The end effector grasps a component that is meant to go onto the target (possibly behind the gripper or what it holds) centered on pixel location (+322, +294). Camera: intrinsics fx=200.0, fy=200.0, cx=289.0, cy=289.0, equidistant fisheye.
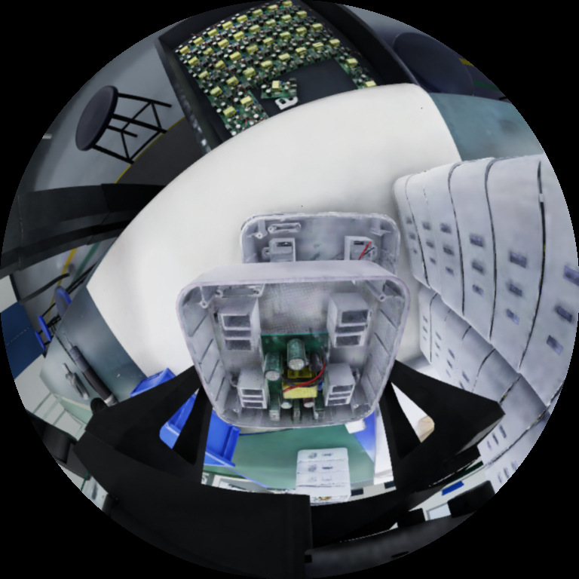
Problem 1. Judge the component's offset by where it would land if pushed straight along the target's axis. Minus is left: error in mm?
-17 mm
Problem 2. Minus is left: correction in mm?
17 mm
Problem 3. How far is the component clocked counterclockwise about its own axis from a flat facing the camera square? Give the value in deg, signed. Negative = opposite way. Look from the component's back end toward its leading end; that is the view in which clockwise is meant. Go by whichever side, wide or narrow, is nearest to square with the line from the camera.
-0.9
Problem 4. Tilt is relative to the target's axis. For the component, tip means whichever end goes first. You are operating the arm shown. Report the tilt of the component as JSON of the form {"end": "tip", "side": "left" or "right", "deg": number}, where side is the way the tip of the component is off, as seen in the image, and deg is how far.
{"end": "tip", "side": "left", "deg": 4.9}
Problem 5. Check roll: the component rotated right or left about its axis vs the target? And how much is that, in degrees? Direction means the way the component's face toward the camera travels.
right, 1.5°
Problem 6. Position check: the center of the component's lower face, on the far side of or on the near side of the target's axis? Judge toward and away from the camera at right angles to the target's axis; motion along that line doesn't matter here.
far side
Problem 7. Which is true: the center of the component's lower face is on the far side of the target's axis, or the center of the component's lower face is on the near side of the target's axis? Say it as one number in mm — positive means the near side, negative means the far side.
-20
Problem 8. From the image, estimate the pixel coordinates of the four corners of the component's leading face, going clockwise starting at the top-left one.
[194, 266], [388, 259], [361, 392], [229, 397]
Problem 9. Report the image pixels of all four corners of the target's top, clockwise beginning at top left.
[236, 218], [401, 214], [384, 351], [256, 355]
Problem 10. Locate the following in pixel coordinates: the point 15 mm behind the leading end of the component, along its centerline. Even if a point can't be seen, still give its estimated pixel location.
[295, 365]
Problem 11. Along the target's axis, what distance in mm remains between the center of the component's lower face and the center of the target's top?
24 mm
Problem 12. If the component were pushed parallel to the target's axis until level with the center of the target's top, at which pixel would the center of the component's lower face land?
[296, 323]
